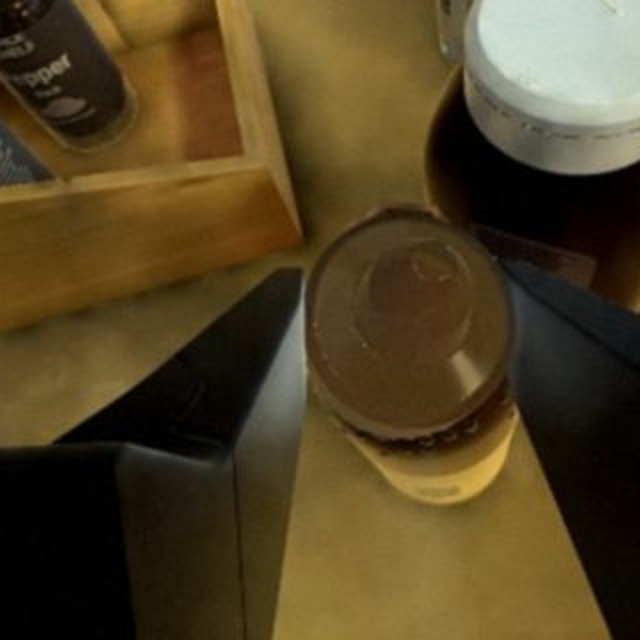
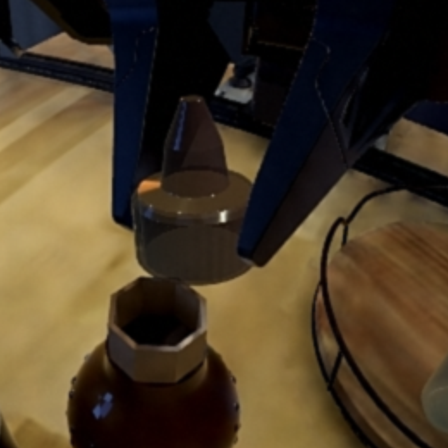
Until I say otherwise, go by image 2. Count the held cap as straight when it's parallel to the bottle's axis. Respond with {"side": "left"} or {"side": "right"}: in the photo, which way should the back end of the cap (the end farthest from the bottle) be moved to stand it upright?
{"side": "right"}

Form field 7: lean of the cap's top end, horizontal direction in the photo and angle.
Left, 6°

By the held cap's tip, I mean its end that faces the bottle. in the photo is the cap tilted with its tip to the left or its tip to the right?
right

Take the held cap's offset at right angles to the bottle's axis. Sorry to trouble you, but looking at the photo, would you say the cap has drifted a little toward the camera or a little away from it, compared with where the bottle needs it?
away

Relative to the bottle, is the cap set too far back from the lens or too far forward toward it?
Too far back from the lens, 14 mm.

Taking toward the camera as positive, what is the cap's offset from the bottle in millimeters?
-14 mm

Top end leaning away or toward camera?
away

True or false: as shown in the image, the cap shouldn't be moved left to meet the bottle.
False

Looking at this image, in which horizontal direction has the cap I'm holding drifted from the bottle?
To the right.

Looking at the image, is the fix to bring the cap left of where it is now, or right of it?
The fix is to bring it left.
